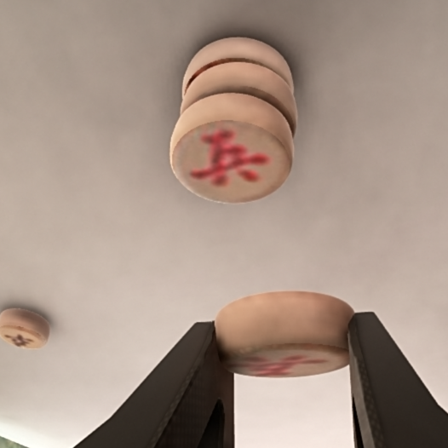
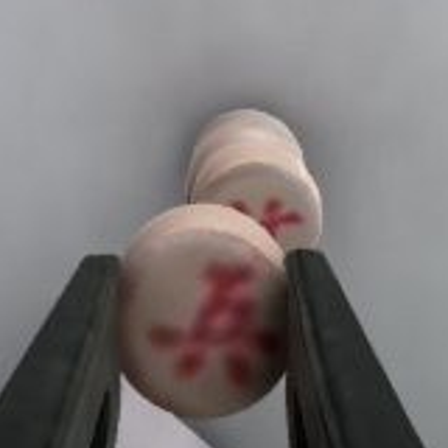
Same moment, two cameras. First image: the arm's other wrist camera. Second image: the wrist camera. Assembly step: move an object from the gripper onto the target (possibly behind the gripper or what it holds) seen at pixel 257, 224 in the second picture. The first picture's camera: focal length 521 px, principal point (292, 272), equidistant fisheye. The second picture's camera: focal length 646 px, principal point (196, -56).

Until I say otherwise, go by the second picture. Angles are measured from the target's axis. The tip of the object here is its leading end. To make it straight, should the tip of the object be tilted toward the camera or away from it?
The tip should be tilted 10° toward the camera.
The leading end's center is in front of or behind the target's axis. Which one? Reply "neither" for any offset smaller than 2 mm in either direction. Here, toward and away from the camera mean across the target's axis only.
In front
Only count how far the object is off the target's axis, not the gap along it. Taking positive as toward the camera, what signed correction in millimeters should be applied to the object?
-9.3 mm
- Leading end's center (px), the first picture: (285, 312)
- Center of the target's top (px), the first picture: (230, 167)
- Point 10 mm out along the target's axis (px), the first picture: (227, 203)
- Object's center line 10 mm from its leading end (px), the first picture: (287, 365)
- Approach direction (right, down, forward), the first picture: [-0.01, -0.84, 0.55]
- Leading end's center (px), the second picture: (203, 288)
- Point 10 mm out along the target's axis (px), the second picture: (261, 256)
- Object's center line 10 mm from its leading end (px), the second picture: (202, 326)
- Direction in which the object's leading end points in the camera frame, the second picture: [0.03, 0.03, 1.00]
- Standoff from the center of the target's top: 3.06 cm
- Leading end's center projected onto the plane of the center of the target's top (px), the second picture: (204, 183)
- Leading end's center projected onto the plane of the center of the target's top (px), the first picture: (284, 190)
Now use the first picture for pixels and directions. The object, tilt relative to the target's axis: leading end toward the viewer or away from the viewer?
Toward
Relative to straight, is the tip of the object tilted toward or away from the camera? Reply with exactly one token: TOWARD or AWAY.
TOWARD
